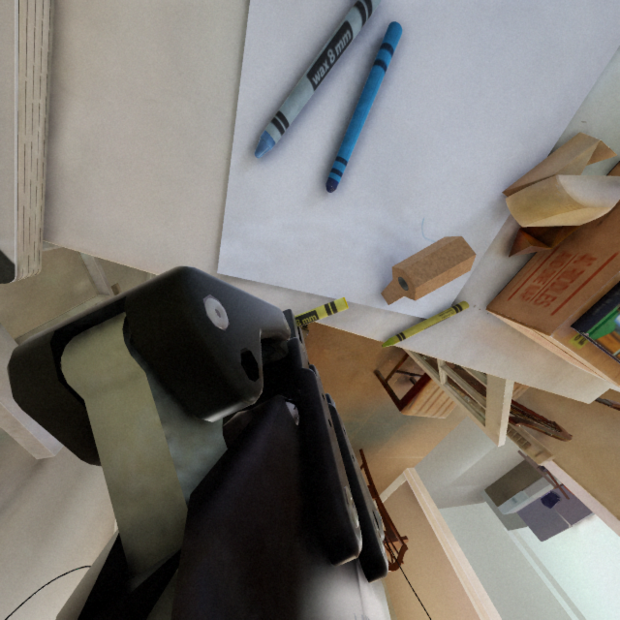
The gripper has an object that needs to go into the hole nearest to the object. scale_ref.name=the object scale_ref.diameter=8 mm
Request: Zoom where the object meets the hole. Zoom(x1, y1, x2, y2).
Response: zoom(280, 260, 420, 400)
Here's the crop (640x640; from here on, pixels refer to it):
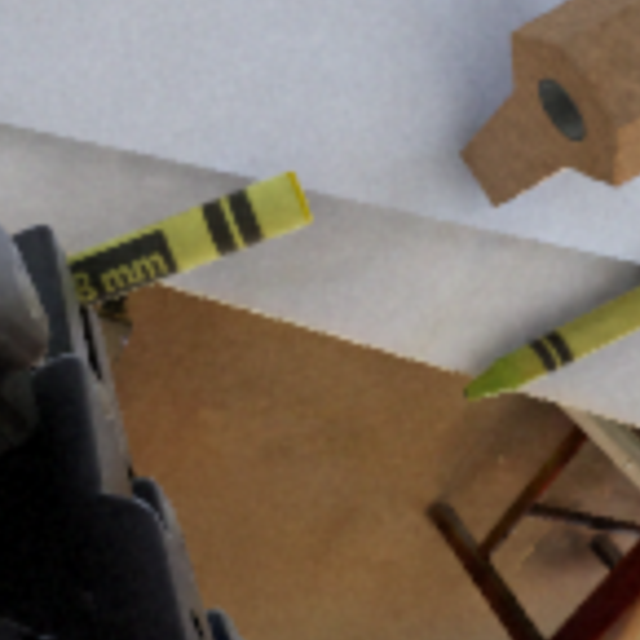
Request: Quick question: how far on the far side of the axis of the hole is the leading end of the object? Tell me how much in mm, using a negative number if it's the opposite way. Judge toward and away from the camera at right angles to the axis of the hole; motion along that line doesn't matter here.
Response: -0.5
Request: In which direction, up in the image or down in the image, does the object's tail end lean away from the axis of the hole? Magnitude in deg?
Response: up, 9°
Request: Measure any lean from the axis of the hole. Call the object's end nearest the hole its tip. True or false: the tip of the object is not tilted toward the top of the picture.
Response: True
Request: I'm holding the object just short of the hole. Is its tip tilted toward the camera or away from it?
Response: Toward the camera.
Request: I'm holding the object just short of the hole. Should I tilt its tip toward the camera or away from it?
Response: Away from the camera.
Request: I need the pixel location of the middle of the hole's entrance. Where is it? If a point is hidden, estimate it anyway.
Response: (560, 109)
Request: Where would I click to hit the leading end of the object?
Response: (303, 195)
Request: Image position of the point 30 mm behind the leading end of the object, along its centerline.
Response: (106, 271)
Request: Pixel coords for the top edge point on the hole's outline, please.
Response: (544, 82)
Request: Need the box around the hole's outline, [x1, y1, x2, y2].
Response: [540, 81, 582, 137]
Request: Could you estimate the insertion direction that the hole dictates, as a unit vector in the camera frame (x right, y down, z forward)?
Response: [0.87, -0.49, -0.06]
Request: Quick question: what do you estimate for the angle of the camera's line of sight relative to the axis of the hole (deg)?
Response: 68°
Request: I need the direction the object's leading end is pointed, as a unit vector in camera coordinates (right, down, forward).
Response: [0.92, -0.36, -0.15]
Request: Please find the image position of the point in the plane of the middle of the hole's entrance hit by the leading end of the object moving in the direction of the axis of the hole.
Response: (534, 65)
